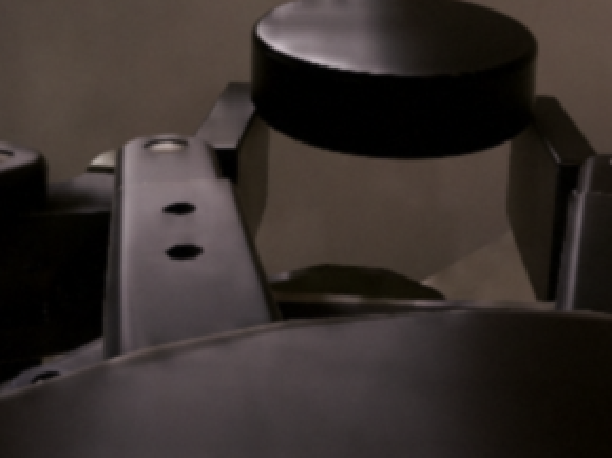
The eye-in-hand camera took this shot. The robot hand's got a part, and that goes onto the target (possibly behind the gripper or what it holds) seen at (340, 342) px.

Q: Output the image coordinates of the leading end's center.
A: (392, 98)

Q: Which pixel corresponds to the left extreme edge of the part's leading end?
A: (251, 92)

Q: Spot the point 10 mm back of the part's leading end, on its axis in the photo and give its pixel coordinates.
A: (395, 39)

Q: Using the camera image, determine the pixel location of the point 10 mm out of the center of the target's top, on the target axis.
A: (342, 280)

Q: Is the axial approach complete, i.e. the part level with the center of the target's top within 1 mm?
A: No

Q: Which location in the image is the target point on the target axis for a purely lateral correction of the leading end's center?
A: (346, 167)

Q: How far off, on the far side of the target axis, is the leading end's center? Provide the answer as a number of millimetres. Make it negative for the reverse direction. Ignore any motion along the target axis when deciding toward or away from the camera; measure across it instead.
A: +24.1

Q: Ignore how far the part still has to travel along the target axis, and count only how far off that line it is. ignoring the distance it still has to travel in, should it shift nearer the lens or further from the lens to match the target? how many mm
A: nearer the lens, 24.1 mm

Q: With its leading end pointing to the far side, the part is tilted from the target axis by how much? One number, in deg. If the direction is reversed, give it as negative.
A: -1
